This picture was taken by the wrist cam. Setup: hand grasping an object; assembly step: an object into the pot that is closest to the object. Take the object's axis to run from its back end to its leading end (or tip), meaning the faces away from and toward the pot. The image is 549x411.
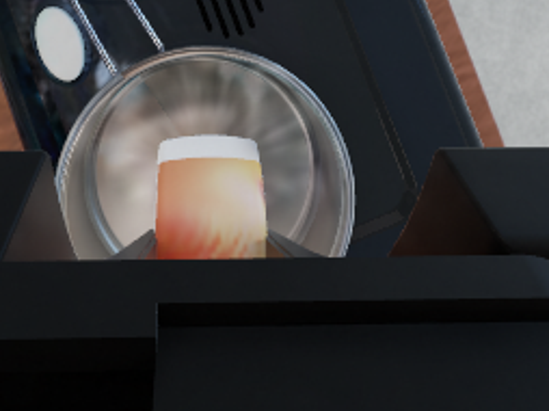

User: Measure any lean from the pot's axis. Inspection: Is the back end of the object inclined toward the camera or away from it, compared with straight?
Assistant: The back end is inclined 3° away from the camera.
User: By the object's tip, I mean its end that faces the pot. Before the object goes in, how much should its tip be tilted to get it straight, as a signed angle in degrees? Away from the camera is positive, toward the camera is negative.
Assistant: +3°
